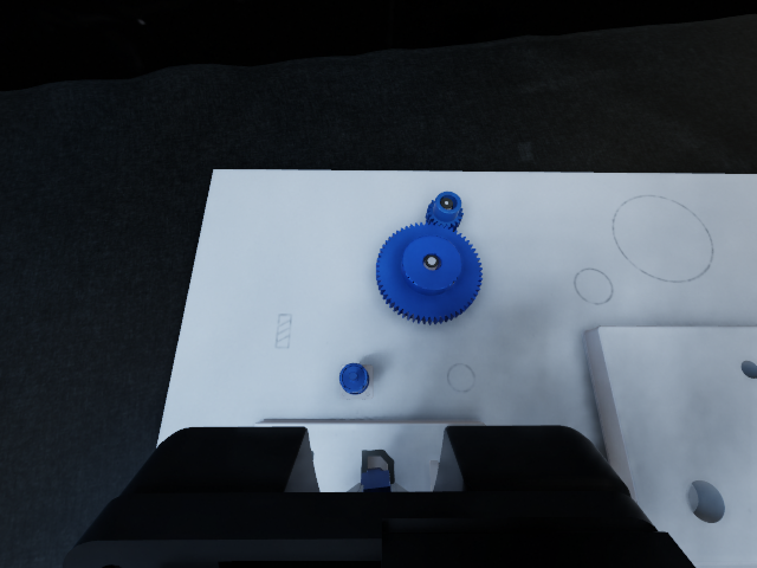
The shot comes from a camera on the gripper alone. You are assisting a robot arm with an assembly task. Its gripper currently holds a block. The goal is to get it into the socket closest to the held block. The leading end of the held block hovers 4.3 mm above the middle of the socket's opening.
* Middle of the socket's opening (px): (377, 478)
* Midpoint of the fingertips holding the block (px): (375, 492)
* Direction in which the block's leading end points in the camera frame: [0.00, 0.14, 0.99]
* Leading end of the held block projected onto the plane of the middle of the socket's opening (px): (377, 484)
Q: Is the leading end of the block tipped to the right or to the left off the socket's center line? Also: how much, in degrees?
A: Unclear from this view: somewhere between 13° left and 17° right. I'd look again from closer, or from another side.
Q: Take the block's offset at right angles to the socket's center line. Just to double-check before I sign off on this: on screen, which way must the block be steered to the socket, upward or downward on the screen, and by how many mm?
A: Upward, 3 mm
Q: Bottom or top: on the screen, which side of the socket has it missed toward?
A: bottom
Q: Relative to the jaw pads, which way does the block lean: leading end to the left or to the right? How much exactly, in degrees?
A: Hard to tell from this view: probably between 25° left and 5° right. A closer look or another angle would help.
